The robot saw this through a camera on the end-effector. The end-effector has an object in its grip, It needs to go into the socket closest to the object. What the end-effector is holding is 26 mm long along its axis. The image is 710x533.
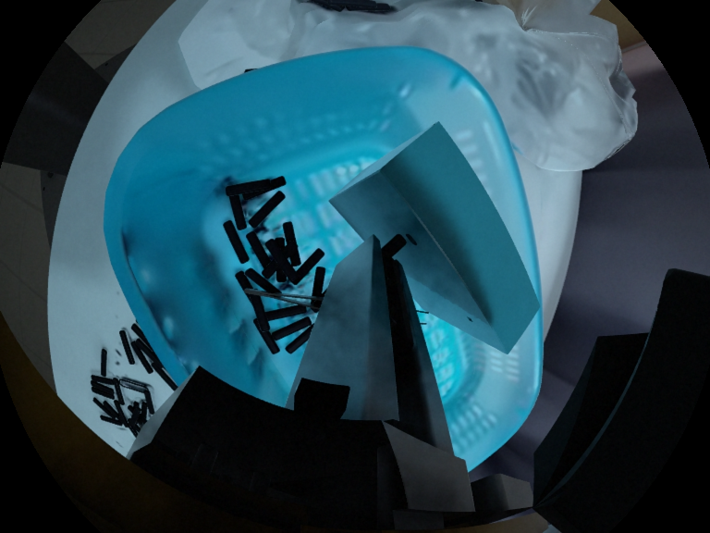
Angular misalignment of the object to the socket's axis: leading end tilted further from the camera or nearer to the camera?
nearer
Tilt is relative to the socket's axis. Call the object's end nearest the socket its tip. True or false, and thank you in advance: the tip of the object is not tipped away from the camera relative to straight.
True
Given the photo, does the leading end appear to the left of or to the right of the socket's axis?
left
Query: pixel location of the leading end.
(403, 237)
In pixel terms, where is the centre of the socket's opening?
(411, 239)
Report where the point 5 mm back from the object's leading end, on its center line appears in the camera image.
(393, 246)
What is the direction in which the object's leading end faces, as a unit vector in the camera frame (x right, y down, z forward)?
[0.73, -0.67, -0.15]
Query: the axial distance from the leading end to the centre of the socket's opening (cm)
0.15
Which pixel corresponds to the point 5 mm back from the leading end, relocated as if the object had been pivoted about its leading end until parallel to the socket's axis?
(394, 246)
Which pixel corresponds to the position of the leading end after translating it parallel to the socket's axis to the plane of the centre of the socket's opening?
(406, 234)
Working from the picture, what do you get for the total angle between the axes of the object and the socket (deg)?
15
